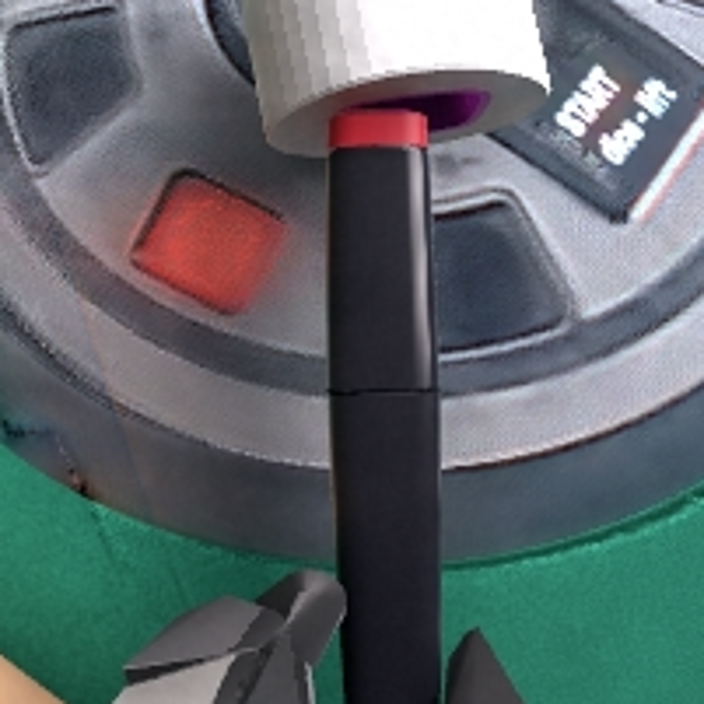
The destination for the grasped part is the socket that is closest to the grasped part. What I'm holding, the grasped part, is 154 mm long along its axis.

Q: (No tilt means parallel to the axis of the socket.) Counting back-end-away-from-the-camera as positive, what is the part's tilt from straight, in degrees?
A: 5 degrees
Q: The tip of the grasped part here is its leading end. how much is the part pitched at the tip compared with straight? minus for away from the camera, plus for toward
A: +5°
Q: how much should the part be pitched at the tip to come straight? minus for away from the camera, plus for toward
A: -5°
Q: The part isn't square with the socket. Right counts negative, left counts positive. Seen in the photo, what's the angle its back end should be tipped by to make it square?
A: -9°
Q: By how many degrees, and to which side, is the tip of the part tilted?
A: 9° to the right
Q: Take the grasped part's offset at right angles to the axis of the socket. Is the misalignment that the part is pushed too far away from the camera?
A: No
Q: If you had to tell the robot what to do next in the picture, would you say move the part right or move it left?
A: I'd say move it right.
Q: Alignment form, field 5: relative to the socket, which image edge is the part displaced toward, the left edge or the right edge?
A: Left edge
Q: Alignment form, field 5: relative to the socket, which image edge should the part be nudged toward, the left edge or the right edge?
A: Right edge
